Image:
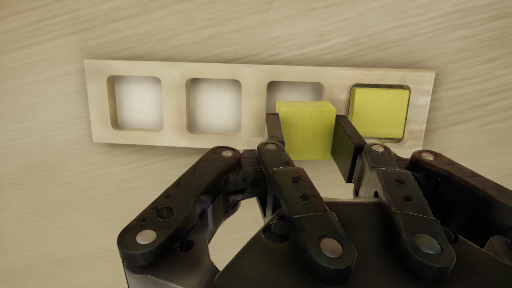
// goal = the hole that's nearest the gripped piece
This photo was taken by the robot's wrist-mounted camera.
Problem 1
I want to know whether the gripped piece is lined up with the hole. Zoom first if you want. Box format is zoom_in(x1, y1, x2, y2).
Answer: zoom_in(260, 70, 390, 200)
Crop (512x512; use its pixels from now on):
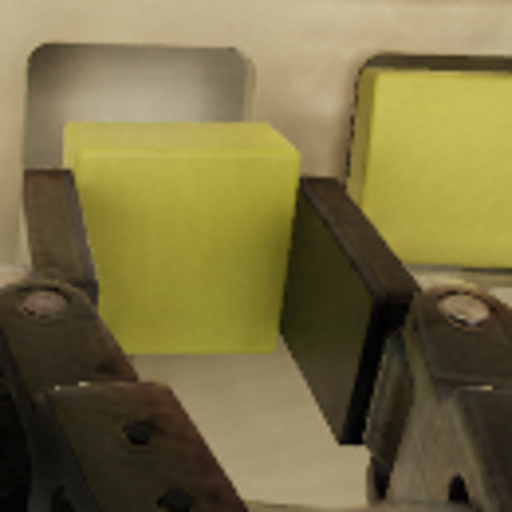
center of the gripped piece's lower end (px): x=159, y=219
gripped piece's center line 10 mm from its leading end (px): x=172, y=241
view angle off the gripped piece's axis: 22°
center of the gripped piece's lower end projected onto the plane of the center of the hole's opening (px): x=155, y=208
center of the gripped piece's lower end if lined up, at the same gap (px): x=136, y=169

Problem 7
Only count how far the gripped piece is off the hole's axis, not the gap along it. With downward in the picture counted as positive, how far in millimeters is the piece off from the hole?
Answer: +8 mm

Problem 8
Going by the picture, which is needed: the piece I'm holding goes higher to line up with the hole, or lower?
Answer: higher

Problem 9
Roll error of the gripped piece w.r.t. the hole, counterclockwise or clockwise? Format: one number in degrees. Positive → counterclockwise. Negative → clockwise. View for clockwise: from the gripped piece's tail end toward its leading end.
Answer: 0

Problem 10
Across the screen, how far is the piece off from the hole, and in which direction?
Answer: 4 mm to the right

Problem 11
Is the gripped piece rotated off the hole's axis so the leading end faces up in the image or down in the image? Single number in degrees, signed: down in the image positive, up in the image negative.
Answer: -7

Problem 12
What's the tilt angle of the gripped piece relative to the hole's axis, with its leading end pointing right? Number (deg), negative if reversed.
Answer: -7

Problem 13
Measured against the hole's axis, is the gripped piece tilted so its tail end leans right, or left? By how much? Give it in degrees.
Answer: right, 7°
